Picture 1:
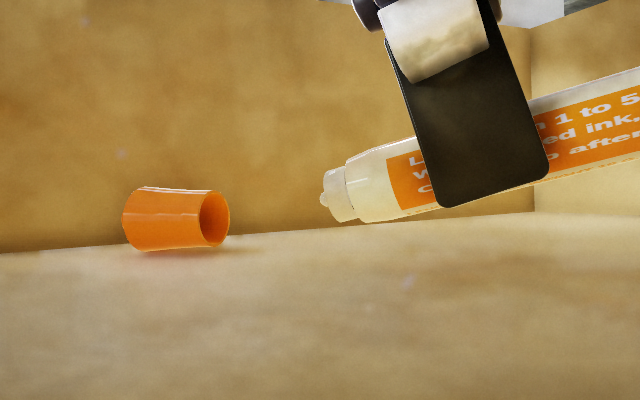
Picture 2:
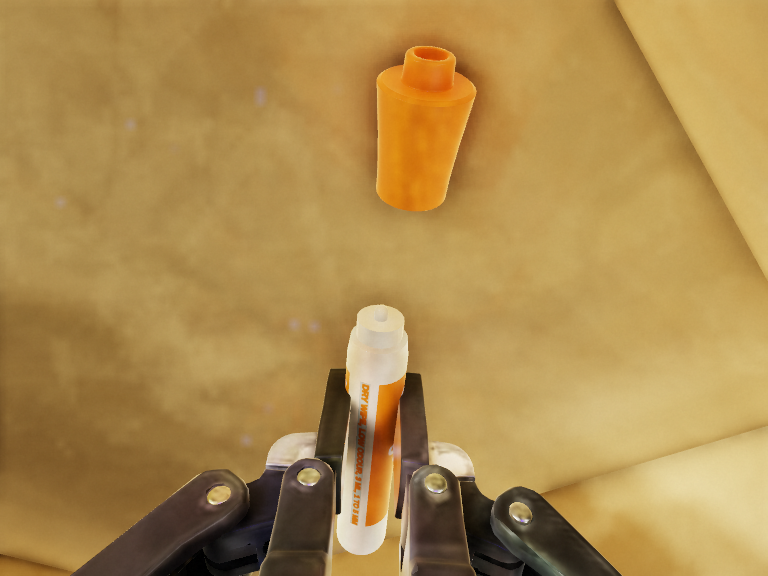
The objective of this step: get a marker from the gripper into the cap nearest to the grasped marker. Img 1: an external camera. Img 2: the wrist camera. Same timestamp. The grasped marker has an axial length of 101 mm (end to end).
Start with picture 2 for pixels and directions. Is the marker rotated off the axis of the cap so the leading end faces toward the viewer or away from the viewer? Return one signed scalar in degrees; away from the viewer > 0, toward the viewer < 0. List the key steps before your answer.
Leading end at (382, 305)
50 mm back along its center line: (369, 437)
If it were straight, that would be at (369, 407)
The difference has a component of 31.1 px toward the viewer
At about 2.76 px/mm, that's 31.1 / 2.76 = 11.3 mm
Its tail end leans asin(11.3 / 50) = 13° that way, so its leading end points away from the viewer
Answer: +13
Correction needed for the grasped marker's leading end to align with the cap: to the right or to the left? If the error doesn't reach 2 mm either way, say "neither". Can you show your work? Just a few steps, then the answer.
Leading end at (382, 305), cap at (411, 190)
Gap along the axis ≈ 32.9 mm
Pushed straight in, it lands at (395, 200)
Its miss has a component of 14.5 px to the left
Scale that way ≈ 4.6 px/mm
Offset = 14.5 / 4.6 = 3.2 mm
Answer: right
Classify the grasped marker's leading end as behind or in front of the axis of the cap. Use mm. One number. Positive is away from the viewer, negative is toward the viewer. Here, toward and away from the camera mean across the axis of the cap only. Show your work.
Picture 2: leading end at (382, 305), cap at (411, 190)
Picture 1: leading end at (320, 200), cap at (214, 218)
Let g be the gap along the axis, d the offset away from picture 2's camera, and s the offset to the right in picture 2
s ≈ -3.2 mm
In picture 2 it looks 30.2 mm out along the axis: 0.84 g - 0.54 d - 0.01 s = 30.2
In picture 1 it looks -4.1 mm across the axis (down is positive): 0.99 d - 0.14 s = -4.1
Solving: g = 33.0 mm, d = -4.6 mm
Answer: -4.6
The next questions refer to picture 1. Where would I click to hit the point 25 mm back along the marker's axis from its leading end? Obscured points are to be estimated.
(420, 173)
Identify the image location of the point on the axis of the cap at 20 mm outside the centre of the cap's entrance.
(280, 218)
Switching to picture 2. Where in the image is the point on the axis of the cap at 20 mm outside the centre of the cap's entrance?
(400, 258)
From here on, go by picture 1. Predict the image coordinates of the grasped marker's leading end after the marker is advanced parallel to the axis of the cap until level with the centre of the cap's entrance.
(206, 203)
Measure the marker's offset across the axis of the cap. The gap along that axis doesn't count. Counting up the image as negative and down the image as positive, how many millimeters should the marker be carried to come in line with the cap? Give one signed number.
+4.2 mm
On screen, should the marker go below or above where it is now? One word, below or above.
below
